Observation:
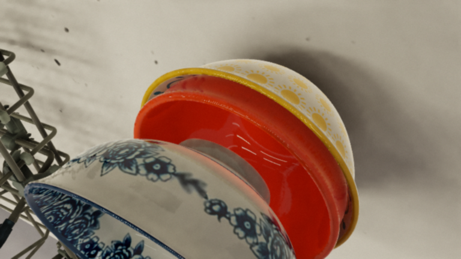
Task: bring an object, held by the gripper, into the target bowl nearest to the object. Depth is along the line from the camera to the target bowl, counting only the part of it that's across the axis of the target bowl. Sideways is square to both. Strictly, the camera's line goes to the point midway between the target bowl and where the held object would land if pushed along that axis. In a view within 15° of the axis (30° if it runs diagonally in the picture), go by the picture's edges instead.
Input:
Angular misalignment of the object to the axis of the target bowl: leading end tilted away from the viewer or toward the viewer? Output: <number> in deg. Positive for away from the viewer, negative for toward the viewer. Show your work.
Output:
Leading end at (224, 173)
30 mm back along its center line: (188, 227)
If it were straight, that would be at (187, 222)
The difference has a component of 4.1 px away from the viewer
At about 1.04 px/mm, that's 4.1 / 1.04 = 3.9 mm
Its back end leans asin(3.9 / 30) = 7° that way, so its leading end points toward the viewer
So: -7

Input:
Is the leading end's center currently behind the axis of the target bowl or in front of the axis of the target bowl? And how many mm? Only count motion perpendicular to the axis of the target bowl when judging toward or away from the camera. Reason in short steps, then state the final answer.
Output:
Leading end at (224, 173), target bowl at (225, 189)
Gap along the axis ≈ 4.2 mm
Pushed straight in, it lands at (228, 167)
Its miss has a component of 19.8 px toward the viewer
Scale that way ≈ 1.14 px/mm
Offset = 19.8 / 1.14 = 17.4 mm
So: in front, 17.4 mm

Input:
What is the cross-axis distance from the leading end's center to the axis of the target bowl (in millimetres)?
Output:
18.1 mm
